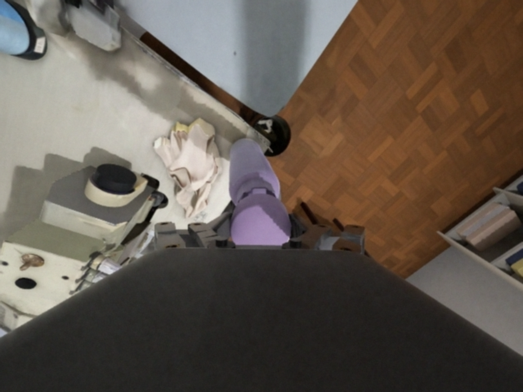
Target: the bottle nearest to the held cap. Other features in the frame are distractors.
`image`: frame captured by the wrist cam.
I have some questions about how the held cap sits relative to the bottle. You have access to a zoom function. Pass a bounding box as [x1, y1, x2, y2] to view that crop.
[210, 160, 320, 270]
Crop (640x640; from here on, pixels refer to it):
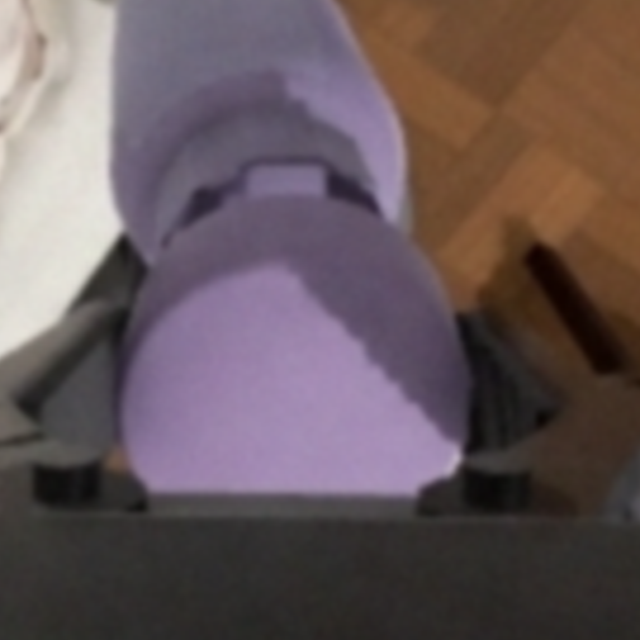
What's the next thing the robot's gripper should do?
Tilt the held cap's rear end 6° right and 8° away from the camera, pivoting on its leading end. Shift the held cap 1 mm right and 3 mm away from the camera. Then push it straight on.
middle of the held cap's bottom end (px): (292, 339)
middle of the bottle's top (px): (282, 267)
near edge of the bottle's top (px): (256, 158)
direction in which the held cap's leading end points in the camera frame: [-0.01, -0.37, 0.93]
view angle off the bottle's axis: 32°
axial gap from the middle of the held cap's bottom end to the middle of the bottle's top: 28 mm
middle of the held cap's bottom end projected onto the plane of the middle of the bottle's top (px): (272, 257)
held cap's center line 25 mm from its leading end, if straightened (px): (314, 432)
